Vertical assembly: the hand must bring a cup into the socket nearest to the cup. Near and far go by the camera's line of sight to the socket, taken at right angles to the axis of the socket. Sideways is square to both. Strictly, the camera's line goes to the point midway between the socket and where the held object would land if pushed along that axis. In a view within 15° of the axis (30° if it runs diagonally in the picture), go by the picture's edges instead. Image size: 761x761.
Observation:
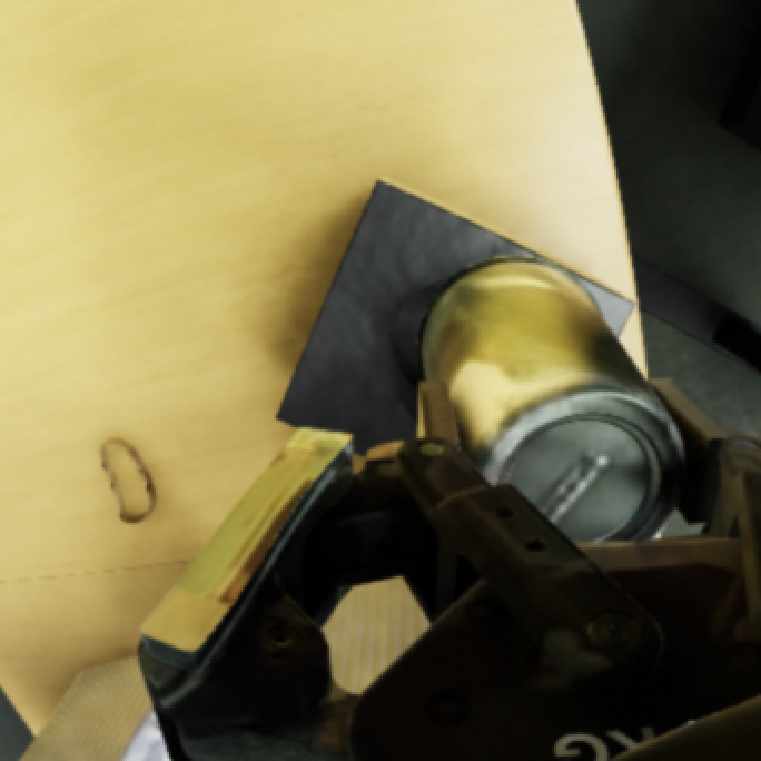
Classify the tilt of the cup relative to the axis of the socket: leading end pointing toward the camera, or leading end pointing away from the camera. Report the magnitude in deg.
toward, 3°
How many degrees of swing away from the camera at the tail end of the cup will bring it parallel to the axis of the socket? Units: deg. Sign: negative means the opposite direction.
-3
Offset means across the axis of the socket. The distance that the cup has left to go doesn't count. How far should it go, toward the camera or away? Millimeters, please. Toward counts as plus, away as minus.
-6 mm
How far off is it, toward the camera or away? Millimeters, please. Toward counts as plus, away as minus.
+6 mm
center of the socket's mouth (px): [474, 359]
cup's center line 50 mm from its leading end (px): [543, 410]
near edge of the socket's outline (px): [443, 277]
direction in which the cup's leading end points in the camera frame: [0.02, -0.35, 0.94]
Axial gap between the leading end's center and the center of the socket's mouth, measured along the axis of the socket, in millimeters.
Hard to tell at this size: roughly 2 to 28 mm. A closer look would settle it.
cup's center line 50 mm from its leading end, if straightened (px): [538, 400]
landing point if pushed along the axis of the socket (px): [505, 332]
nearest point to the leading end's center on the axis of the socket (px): [479, 379]
